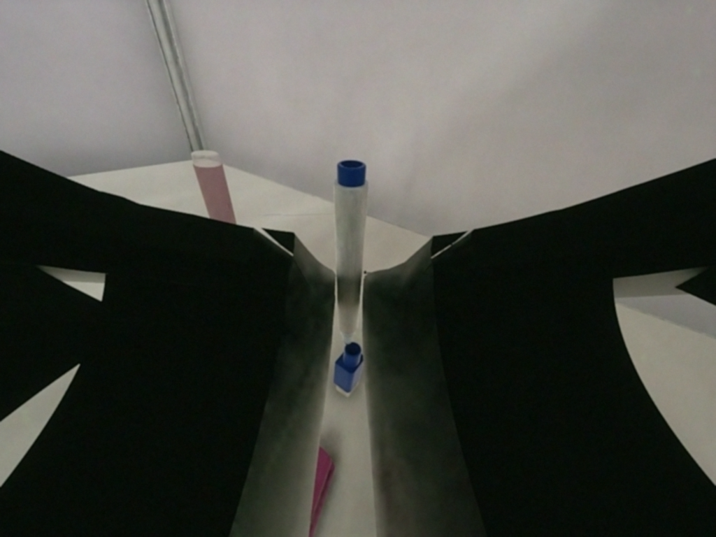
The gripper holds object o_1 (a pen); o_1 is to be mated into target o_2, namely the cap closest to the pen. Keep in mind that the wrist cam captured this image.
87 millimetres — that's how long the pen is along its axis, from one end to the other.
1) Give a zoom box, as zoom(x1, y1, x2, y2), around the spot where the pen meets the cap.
zoom(290, 300, 390, 400)
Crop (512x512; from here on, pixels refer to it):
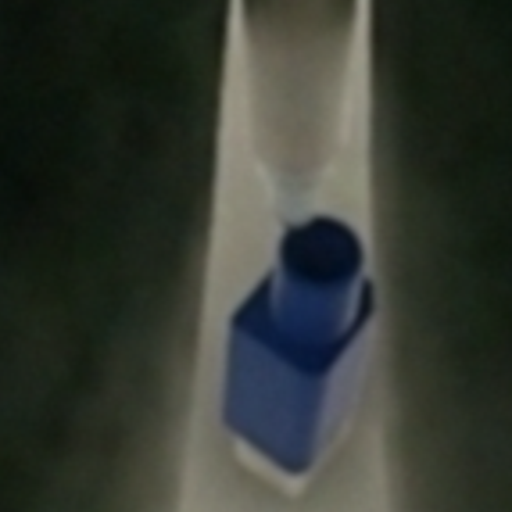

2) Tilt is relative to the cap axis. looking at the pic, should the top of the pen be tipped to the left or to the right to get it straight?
right

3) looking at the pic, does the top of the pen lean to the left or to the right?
left

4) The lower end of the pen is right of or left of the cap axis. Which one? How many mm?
left, 3.1 mm

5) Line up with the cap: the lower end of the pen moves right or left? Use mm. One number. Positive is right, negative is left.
3.1

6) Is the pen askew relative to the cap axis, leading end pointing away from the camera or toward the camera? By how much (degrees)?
away, 4.7 degrees

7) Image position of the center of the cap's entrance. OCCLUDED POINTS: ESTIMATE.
[321, 251]

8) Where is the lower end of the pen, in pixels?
[294, 221]

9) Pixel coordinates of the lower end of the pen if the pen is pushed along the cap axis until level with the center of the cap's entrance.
[290, 251]
